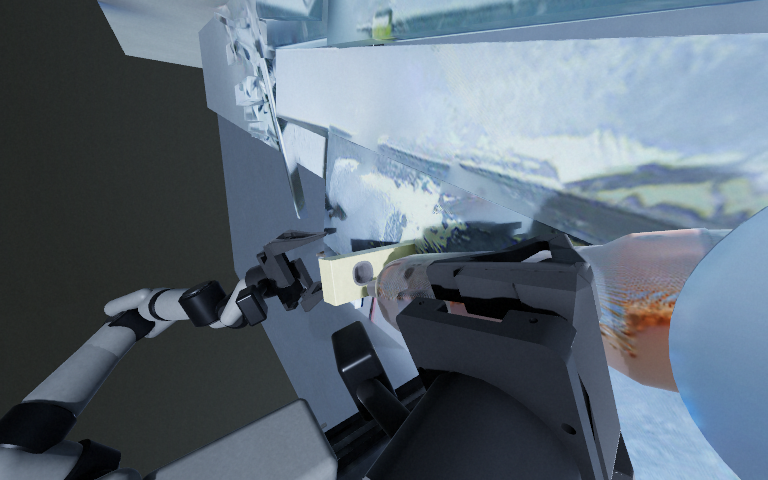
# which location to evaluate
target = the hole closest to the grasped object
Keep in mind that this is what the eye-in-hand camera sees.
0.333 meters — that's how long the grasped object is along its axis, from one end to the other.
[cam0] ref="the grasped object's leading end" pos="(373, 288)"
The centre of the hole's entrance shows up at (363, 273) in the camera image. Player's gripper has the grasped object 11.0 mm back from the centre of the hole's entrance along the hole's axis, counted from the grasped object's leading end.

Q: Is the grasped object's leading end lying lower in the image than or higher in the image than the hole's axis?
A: Lower
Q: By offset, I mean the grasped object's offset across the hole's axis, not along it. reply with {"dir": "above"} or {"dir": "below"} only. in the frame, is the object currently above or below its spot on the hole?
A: {"dir": "below"}
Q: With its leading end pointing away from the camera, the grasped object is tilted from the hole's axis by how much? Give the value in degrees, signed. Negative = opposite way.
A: -4
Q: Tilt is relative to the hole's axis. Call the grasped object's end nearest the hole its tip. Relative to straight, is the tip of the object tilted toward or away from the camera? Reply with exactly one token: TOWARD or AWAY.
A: TOWARD
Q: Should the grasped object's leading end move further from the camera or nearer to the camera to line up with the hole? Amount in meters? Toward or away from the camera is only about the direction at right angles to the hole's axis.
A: Nearer, 0.0087 m
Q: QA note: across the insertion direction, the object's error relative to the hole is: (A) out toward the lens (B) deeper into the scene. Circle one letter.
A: B
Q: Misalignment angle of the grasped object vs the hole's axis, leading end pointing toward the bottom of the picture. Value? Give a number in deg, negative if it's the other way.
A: 7
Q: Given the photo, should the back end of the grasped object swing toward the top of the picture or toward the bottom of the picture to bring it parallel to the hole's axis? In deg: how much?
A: Down, 7°
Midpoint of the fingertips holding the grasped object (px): (566, 289)
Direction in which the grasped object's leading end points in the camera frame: [-0.68, 0.09, 0.73]
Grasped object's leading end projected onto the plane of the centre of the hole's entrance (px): (367, 286)
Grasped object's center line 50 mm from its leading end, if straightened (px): (405, 296)
